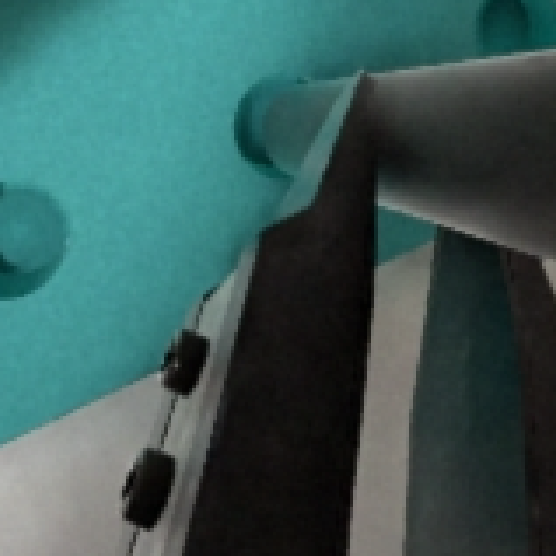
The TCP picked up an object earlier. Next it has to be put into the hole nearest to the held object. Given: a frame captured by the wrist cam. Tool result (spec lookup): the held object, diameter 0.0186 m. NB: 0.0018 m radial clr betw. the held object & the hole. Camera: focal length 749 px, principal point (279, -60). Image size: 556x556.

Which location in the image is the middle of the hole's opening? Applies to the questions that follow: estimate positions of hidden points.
(285, 125)

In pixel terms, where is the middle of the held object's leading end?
(306, 130)

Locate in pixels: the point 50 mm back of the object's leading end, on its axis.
(399, 138)

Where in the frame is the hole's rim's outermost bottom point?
(285, 180)

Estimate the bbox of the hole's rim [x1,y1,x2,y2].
[233, 71, 337, 180]

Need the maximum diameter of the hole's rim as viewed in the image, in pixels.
109 px

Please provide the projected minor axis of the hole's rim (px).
103 px

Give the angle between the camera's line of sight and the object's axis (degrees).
15 degrees

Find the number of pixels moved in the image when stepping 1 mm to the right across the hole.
4.6

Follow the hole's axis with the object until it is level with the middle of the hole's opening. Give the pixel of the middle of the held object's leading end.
(300, 126)

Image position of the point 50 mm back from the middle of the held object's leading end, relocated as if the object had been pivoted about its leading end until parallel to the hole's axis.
(393, 186)

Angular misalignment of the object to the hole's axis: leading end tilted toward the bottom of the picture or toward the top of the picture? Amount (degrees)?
Down, 7 degrees

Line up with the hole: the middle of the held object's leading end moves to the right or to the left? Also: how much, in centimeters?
Left, 0.3 cm

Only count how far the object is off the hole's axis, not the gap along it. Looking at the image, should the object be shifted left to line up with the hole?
Yes
